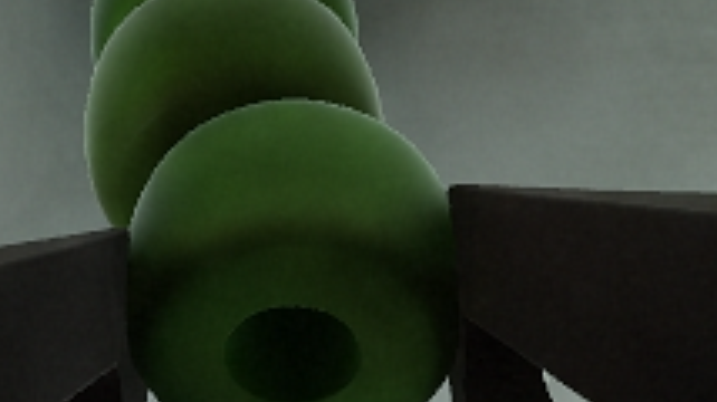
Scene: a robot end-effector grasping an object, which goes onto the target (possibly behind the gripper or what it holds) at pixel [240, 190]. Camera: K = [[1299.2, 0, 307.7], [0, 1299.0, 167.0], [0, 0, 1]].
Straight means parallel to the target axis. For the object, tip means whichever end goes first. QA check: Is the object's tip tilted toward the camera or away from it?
The tip is tilted 2° away from the camera.

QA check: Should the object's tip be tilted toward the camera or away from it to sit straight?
The tip should be tilted 2° toward the camera.

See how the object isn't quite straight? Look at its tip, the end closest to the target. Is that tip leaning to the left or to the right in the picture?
Right

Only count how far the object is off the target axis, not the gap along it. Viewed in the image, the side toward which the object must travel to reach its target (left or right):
Left

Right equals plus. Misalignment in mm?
4.7 mm

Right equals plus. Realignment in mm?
-4.7 mm
